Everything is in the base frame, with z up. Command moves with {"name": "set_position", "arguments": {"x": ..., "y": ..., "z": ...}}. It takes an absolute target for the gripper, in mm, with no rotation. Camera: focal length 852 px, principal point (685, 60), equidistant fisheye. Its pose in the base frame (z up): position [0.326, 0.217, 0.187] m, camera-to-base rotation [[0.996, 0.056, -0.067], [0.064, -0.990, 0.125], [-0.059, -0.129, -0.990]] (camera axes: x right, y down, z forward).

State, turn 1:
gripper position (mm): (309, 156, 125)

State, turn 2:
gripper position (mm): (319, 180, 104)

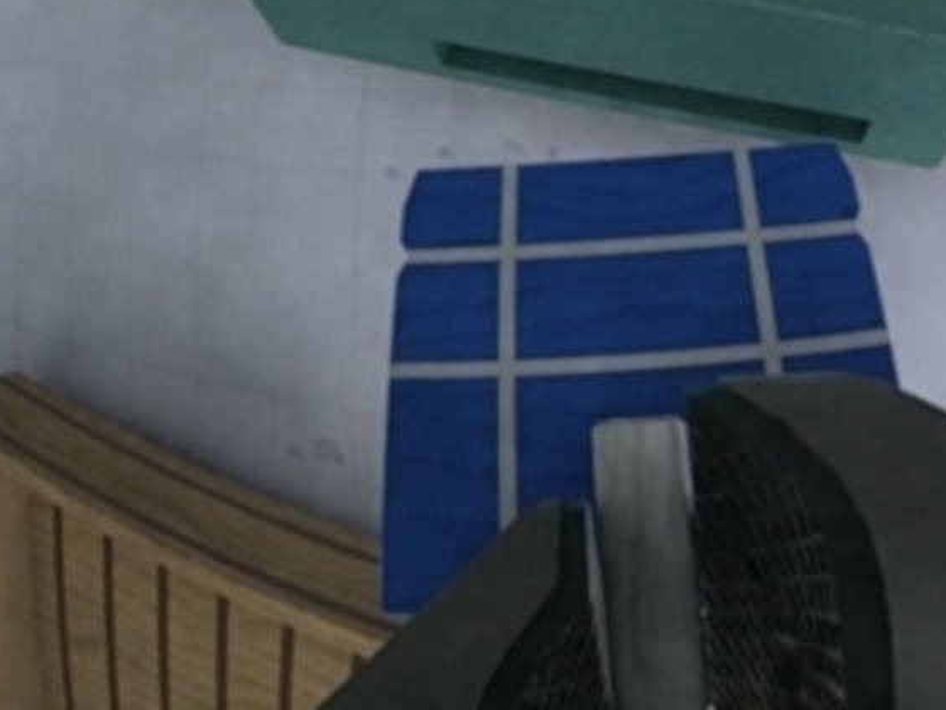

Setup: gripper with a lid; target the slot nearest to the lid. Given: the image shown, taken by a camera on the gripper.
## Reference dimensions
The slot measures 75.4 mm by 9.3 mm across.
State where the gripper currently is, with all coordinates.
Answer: (319, 180, 104)

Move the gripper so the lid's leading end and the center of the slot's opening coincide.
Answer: {"name": "set_position", "arguments": {"x": 320, "y": 192, "z": 97}}

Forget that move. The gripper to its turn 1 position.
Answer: {"name": "set_position", "arguments": {"x": 309, "y": 156, "z": 125}}
